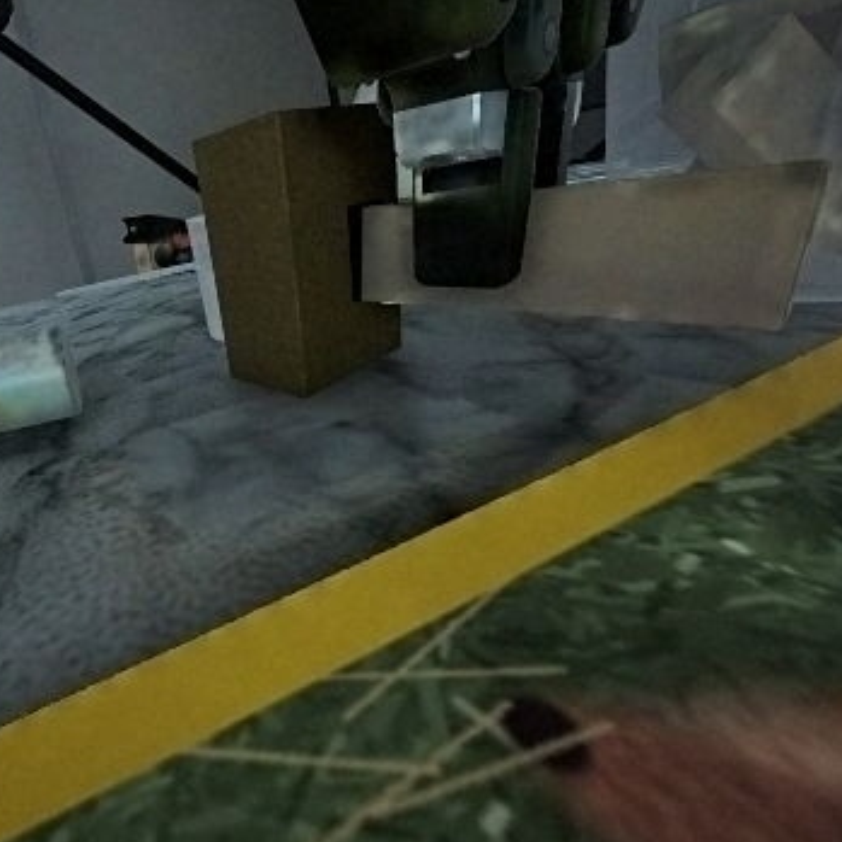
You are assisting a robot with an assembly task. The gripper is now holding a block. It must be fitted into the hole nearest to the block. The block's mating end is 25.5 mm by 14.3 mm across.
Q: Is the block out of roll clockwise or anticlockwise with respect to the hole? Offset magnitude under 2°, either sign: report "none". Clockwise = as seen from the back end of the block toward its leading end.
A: clockwise
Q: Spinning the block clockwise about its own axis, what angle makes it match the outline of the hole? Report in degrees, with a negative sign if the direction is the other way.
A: -6
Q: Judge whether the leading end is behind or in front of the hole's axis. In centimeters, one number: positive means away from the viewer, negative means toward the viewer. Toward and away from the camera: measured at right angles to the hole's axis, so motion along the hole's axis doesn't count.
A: 0.1
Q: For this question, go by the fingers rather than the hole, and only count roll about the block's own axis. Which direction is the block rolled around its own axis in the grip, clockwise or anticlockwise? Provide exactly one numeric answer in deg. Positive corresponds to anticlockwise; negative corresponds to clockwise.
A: -7
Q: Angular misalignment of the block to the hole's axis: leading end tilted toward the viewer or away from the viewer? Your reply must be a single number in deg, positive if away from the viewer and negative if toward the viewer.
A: -1
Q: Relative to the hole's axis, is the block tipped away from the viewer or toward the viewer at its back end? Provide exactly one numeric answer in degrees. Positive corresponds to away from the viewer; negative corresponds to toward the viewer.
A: 1
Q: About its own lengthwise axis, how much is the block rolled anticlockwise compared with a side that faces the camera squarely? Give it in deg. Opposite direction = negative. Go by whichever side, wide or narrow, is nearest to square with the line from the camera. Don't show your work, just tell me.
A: 5
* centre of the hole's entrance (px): [367, 251]
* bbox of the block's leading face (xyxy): [359, 204, 390, 303]
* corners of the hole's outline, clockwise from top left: [347, 206], [381, 197], [385, 290], [353, 304]
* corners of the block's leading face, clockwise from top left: [361, 207], [390, 204], [387, 295], [359, 303]
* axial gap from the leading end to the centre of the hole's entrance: 0.2 cm
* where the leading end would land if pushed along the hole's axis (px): [370, 254]
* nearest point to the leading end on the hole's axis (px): [372, 251]
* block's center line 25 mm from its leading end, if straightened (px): [467, 251]
